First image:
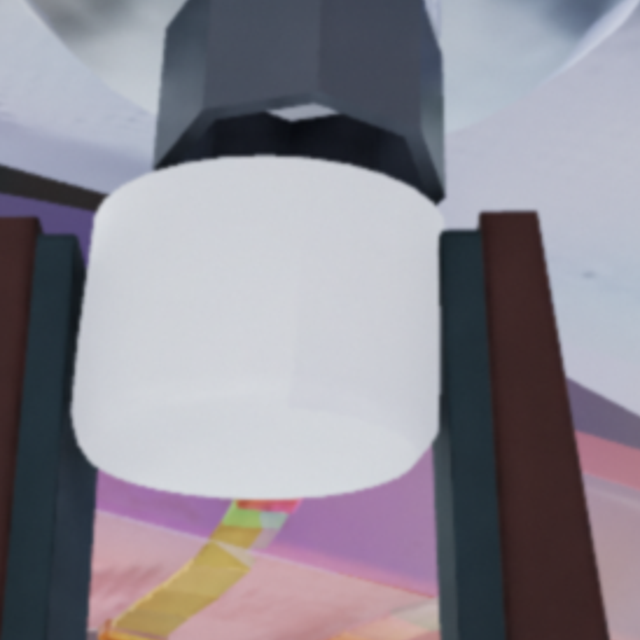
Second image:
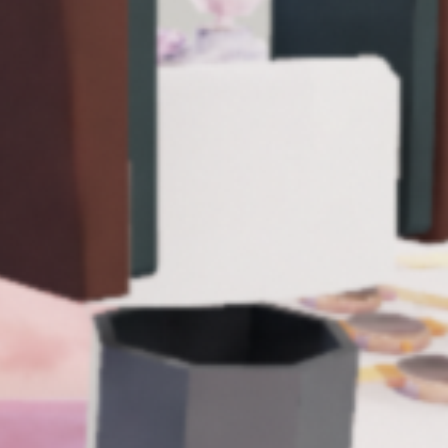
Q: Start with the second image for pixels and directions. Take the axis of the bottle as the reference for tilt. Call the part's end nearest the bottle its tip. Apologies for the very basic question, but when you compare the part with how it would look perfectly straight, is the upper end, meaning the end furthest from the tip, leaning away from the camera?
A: Yes
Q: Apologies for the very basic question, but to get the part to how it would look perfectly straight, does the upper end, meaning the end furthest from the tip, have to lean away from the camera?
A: No
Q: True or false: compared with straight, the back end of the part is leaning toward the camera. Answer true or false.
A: false
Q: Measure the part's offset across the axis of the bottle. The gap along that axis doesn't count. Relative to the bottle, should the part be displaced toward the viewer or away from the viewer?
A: Toward the viewer
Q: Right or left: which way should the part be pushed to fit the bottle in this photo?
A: It should be pushed to the left.
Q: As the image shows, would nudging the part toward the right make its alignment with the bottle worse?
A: Yes
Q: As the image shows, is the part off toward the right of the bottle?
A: Yes
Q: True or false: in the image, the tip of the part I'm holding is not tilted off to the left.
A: True
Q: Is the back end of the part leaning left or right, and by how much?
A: Left, 8°
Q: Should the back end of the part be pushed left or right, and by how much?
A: Right, 8°
